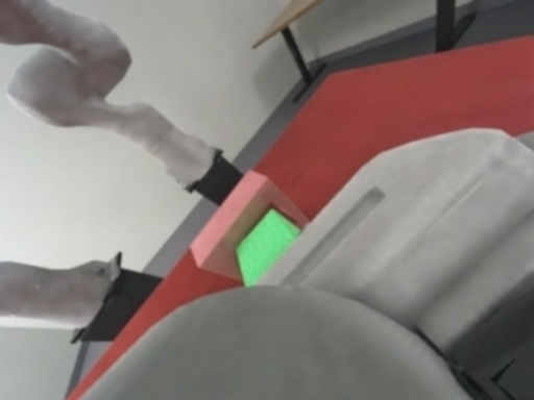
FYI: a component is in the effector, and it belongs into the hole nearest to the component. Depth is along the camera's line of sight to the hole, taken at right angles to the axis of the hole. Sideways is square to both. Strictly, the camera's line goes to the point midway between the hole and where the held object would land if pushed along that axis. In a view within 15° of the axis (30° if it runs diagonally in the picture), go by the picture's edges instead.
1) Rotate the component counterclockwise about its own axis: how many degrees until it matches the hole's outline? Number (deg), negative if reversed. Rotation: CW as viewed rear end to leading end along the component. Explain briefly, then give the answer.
Across its leading end, its midline runs from [255, 259] to [289, 221]
Matched to the hole, that would run from [254, 258] to [289, 222]
So it's rolled about 2° counterclockwise
So: -2
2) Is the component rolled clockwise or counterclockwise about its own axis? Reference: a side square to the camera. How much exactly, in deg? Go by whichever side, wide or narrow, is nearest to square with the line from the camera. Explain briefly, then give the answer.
Across its leading end, its midline runs from [255, 259] to [289, 221]
Square to the camera, that would run from [249, 254] to [293, 227]
So it's rolled about 21° counterclockwise
So: Counterclockwise, 21°
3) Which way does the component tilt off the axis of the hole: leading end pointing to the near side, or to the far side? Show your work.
Leading end at [272, 240]
20 mm back along its center line: [278, 252]
If it were straight, that would be at [283, 250]
The difference has a component of 2.0 px to the near side
At about 0.62 px/mm, that's 2.0 / 0.62 = 3.2 mm
Its rear end leans asin(3.2 / 20) = 9° that way, so its leading end points to the far side
So: Far side
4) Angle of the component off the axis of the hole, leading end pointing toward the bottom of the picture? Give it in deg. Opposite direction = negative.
-12
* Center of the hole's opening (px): [272, 230]
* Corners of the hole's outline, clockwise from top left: [273, 197], [298, 221], [271, 258], [240, 241]
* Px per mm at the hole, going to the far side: 0.6
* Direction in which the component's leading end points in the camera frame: [-0.31, -0.38, 0.87]
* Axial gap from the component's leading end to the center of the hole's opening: 10.8 mm
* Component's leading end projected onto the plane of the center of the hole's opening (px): [266, 236]
